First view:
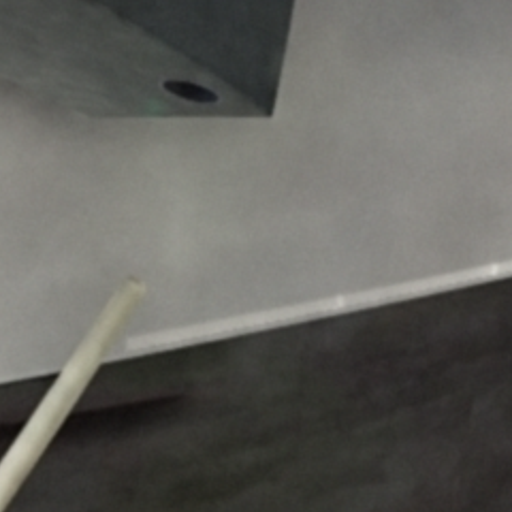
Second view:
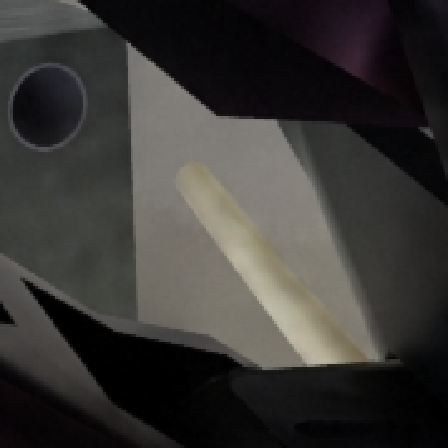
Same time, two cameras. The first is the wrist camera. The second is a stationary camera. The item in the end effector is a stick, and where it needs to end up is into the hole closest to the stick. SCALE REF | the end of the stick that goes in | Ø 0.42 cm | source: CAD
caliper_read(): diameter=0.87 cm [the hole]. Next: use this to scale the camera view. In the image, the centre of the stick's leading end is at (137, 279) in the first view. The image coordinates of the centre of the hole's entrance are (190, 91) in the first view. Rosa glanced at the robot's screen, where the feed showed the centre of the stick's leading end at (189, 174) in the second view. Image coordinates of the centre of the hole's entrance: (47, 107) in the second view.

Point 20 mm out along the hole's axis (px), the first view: (159, 219)
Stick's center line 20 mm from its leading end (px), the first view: (65, 391)
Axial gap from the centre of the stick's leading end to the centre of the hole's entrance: 29.2 mm
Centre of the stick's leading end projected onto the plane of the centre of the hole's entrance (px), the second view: (52, 120)
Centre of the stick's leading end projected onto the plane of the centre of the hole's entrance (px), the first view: (185, 93)

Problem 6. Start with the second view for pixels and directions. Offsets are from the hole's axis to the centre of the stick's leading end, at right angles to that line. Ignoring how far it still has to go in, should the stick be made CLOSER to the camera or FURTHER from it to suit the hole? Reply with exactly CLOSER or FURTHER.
CLOSER

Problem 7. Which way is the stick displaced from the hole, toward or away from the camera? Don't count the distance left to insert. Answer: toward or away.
away

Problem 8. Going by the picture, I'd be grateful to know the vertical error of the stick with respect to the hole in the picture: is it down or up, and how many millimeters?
Down, 1.2 mm

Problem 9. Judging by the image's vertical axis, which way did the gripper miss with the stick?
Down

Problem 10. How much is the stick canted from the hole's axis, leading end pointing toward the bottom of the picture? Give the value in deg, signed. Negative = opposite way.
-19

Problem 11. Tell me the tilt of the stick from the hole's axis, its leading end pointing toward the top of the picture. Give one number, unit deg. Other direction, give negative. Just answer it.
+19

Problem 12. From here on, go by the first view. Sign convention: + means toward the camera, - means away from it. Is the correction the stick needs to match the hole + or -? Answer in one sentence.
The correction is +.
